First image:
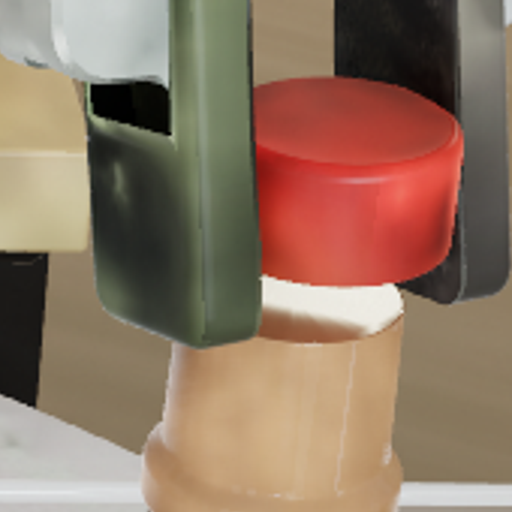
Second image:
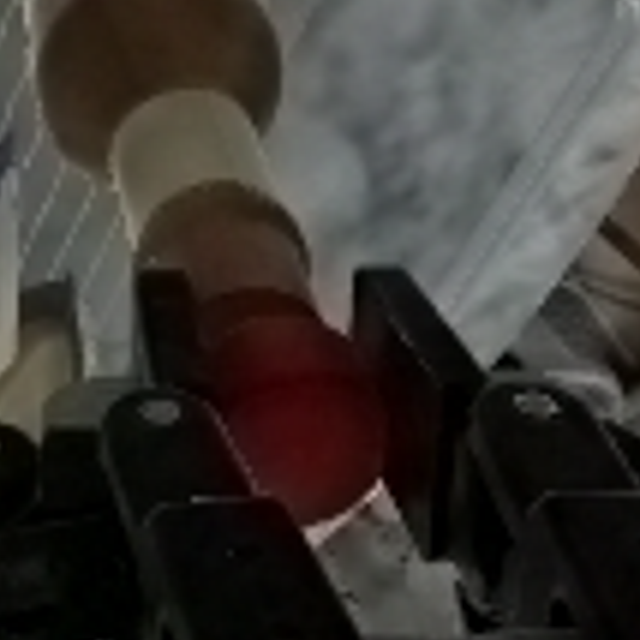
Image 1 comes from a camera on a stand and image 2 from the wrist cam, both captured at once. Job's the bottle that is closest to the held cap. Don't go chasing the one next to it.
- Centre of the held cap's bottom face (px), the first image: (328, 235)
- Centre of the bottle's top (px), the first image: (292, 293)
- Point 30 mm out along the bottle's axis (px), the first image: (323, 12)
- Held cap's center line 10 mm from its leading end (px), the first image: (333, 142)
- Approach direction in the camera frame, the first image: [-0.09, 0.92, 0.39]
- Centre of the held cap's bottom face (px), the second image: (274, 393)
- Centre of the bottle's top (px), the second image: (246, 355)
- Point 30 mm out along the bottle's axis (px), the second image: (294, 523)
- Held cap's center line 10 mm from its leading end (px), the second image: (288, 445)
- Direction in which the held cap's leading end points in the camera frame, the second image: [-0.02, -0.45, 0.89]
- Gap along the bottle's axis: 6 mm
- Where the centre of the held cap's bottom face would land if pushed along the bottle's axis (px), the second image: (265, 362)
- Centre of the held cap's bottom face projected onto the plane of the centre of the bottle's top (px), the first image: (321, 294)
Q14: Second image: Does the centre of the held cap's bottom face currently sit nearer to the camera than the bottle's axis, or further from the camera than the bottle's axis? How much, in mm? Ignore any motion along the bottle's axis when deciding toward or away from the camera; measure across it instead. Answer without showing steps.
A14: 2 mm further
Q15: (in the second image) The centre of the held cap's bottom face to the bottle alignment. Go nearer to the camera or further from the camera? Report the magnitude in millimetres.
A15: 2 mm nearer
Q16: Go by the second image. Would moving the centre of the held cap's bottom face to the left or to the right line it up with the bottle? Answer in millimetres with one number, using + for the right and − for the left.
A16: -2
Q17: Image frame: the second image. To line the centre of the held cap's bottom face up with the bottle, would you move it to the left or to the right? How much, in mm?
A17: 2 mm left
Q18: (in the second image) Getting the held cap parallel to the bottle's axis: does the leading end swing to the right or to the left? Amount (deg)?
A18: 2° left
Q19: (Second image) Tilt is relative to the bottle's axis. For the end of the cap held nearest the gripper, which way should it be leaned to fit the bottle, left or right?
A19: right
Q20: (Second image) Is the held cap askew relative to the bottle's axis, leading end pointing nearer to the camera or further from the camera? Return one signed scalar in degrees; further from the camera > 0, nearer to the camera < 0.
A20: 2
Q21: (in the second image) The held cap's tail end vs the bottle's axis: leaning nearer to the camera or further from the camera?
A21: Nearer
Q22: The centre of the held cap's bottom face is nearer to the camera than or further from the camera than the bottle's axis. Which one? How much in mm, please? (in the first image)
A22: 0 mm
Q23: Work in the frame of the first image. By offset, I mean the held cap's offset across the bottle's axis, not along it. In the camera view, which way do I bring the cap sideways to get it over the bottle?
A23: To the left
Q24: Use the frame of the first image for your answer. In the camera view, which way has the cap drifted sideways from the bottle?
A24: To the right
